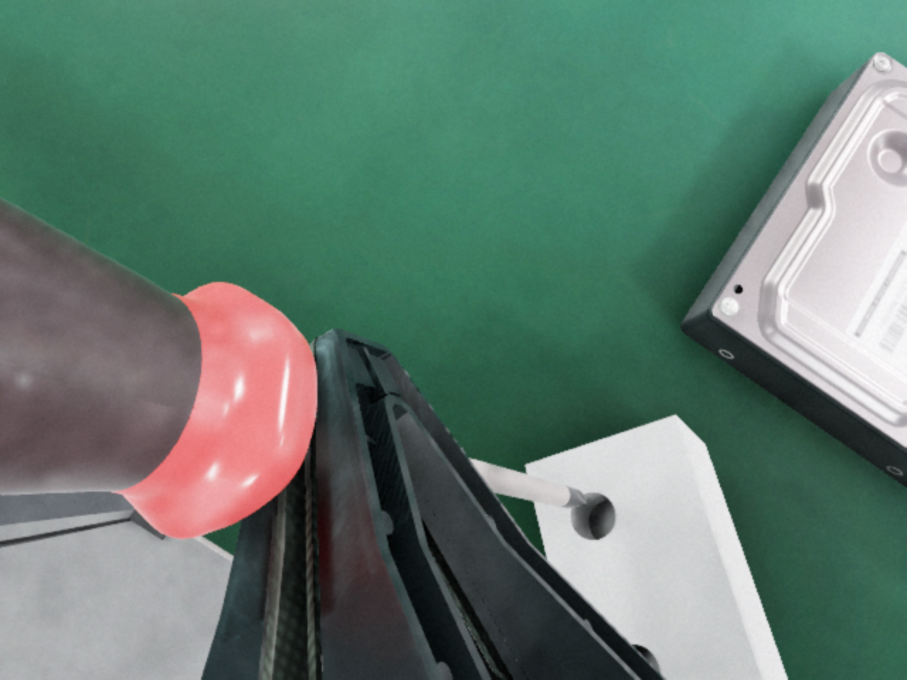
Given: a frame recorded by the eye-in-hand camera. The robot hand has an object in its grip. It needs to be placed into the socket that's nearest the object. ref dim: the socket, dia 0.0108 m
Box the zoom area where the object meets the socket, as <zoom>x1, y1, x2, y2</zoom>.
<zoom>490, 420, 640, 570</zoom>
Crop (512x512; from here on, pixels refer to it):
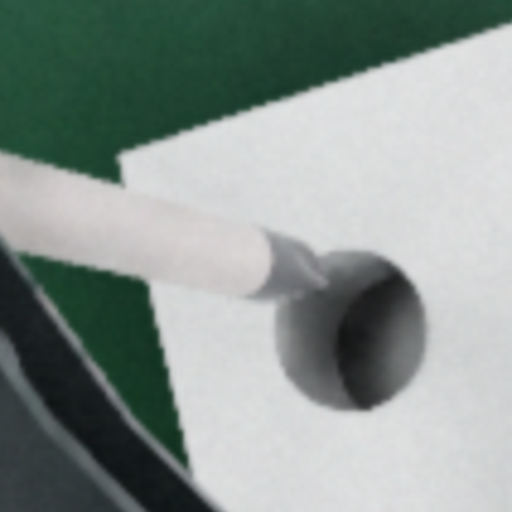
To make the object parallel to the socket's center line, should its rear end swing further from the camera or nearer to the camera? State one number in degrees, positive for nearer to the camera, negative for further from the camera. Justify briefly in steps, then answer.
If it were straight, the object would be seen about 20° from end-on
It's seen about 22° from end-on
Its rear end leans 22 - 20 = 2° further from the camera, so its leading end points nearer to the camera
Answer: 2
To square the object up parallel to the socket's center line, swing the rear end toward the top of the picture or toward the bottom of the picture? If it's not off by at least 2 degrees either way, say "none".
Up
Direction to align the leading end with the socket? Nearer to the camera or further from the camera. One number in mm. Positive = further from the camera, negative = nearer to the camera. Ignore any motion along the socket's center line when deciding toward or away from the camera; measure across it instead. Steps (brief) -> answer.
Leading end at [318, 280], socket at [349, 329]
Gap along the axis ≈ 1.8 mm
Pushed straight in, it lands at [326, 283]
Its miss has a component of 36.4 px further from the camera
Scale that way ≈ 14.37 px/mm
Offset = 36.4 / 14.37 = 2.5 mm
Answer: -2.5
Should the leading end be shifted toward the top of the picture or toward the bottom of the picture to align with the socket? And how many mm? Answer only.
Down, 2.3 mm
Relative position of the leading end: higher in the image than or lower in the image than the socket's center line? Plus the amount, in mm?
Higher, 2.3 mm
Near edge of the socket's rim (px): [423, 359]
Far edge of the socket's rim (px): [277, 300]
